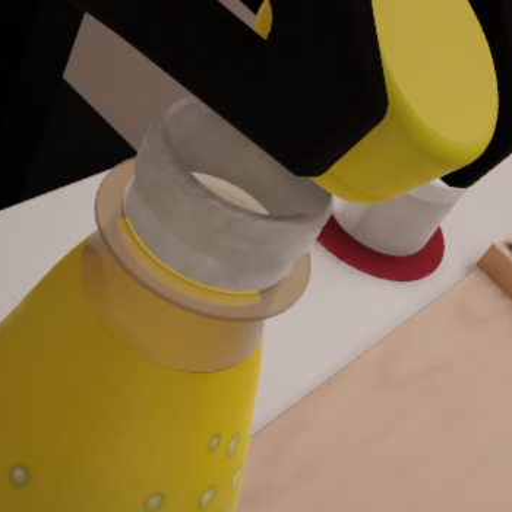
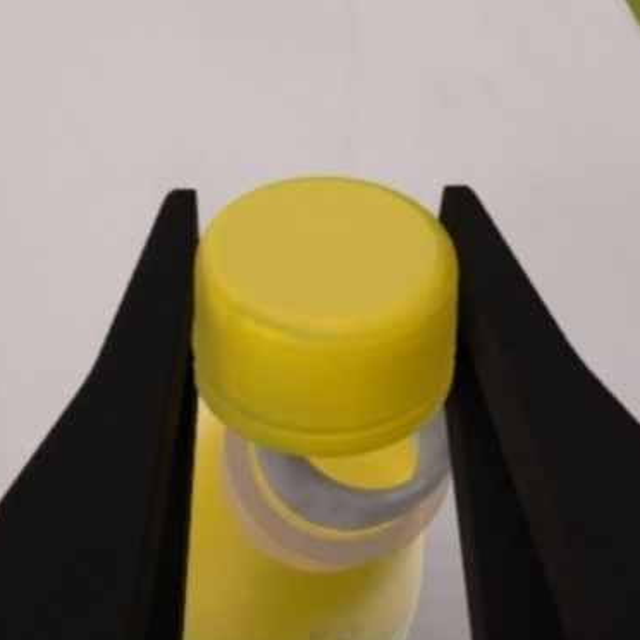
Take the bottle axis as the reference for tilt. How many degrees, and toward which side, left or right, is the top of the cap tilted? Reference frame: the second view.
9 degrees, left
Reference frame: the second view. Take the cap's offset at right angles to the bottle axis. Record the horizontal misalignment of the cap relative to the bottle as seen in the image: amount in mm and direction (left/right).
8 mm left
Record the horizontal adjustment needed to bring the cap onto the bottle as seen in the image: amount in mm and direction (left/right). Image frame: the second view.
8 mm right
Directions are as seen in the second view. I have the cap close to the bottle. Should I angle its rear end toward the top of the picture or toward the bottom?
Bottom
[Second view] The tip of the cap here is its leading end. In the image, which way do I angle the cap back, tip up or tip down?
Tip up
